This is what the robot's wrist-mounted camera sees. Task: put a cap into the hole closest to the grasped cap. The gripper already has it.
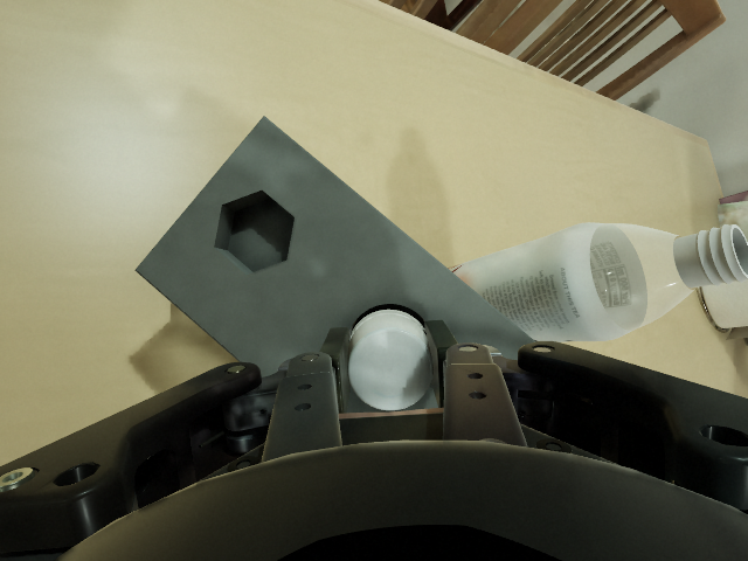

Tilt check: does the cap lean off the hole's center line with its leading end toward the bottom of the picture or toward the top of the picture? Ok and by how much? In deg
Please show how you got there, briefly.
Leading end at [388, 349]
20 mm back along its center line: [390, 367]
If it were straight, that would be at [388, 358]
The difference has a component of 8.6 px toward the bottom of the picture
At about 2.91 px/mm, that's 8.6 / 2.91 = 3.0 mm
Its rear end leans asin(3.0 / 20) = 9° that way, so its leading end points toward the top of the picture
=> Up, 9°
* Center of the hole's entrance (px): [390, 348]
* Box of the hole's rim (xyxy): [346, 303, 434, 392]
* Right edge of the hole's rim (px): [434, 348]
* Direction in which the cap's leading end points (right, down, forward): [0.02, -0.12, 0.99]
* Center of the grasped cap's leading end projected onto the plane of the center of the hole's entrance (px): [388, 347]
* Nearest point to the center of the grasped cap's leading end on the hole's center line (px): [390, 350]
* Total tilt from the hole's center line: 9°
